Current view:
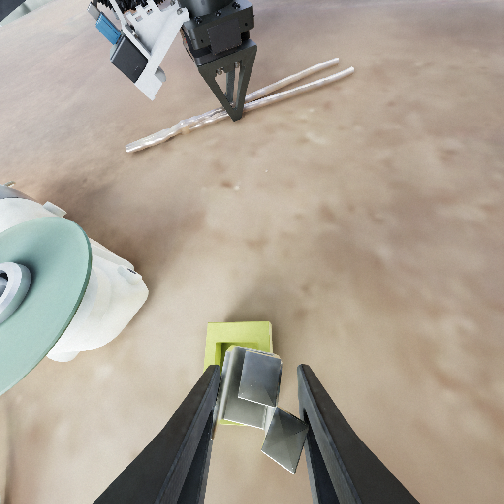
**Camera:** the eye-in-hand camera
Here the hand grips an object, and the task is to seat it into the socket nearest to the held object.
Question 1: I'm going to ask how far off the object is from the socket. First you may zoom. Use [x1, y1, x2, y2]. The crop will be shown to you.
[200, 310, 330, 440]
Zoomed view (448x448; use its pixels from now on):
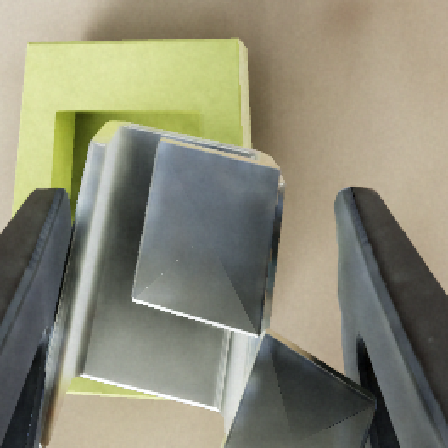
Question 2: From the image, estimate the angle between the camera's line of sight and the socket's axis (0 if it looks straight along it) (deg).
15.9
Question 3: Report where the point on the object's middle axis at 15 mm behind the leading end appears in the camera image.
[164, 297]
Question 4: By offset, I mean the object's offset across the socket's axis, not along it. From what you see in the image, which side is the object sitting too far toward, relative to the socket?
The right
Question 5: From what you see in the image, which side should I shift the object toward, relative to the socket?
The left
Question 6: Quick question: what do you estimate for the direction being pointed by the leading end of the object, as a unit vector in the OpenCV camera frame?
[0.03, 0.32, 0.95]
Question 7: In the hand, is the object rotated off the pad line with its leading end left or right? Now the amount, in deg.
0.1° left
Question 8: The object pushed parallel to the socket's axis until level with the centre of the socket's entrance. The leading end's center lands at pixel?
[182, 234]
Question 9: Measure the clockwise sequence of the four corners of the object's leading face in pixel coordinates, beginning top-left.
[114, 118], [266, 151], [233, 406], [65, 364]
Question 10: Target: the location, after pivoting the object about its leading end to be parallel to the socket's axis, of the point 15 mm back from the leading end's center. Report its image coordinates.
[151, 282]
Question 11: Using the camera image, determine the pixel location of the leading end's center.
[170, 253]
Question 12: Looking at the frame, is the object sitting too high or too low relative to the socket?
Too low
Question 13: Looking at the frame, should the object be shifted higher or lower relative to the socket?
Higher
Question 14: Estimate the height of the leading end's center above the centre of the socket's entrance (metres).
0.013
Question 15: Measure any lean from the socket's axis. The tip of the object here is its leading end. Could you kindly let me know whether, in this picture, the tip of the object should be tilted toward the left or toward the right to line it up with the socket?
The tip should be tilted toward the right.
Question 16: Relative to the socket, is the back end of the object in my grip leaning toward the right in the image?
Yes
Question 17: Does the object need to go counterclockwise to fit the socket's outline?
Yes
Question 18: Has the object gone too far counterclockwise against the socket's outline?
No
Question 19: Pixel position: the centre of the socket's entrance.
[124, 218]
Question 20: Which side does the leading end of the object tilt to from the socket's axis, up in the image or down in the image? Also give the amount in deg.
5.8° up
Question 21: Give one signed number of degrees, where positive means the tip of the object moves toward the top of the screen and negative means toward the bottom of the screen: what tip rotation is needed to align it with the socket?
-5.8
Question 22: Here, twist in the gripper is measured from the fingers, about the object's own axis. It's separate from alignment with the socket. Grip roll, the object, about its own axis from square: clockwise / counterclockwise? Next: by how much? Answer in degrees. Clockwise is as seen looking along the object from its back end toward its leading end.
10.0° clockwise
